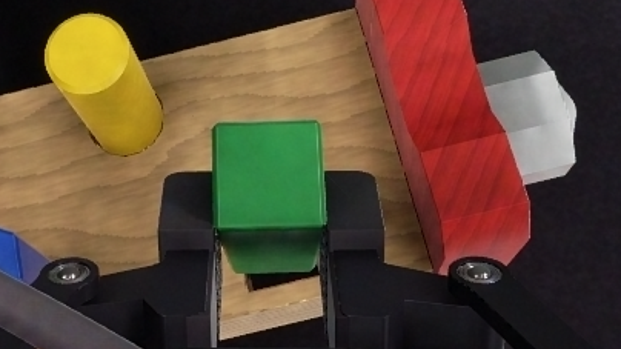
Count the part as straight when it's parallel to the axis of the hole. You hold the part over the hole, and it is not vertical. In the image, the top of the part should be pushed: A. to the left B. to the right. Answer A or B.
A
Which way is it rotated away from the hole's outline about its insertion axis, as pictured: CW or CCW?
CW
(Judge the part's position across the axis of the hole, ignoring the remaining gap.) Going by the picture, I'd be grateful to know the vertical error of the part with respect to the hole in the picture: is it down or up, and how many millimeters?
Down, 2.0 mm
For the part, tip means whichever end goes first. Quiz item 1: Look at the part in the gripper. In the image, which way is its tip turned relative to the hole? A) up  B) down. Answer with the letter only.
A
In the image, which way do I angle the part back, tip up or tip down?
Tip down
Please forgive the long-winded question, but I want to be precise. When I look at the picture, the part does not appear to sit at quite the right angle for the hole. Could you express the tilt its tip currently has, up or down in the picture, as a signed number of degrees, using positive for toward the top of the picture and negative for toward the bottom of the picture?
+3°
